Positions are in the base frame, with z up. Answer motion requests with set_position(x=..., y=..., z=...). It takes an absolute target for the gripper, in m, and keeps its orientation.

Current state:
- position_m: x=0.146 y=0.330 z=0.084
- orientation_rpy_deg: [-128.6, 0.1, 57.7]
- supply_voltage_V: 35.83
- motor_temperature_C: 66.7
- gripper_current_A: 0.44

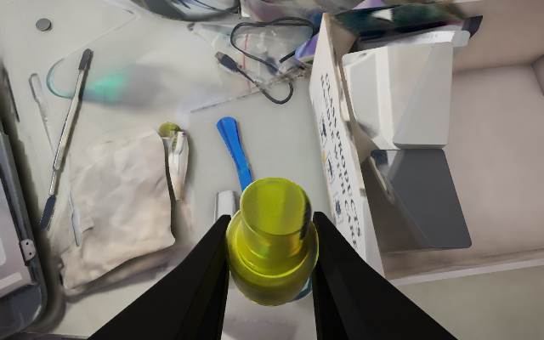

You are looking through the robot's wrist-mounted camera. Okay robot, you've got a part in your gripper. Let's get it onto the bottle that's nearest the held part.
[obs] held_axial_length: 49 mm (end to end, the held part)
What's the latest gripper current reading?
0.44 A
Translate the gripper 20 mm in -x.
set_position(x=0.126, y=0.330, z=0.084)
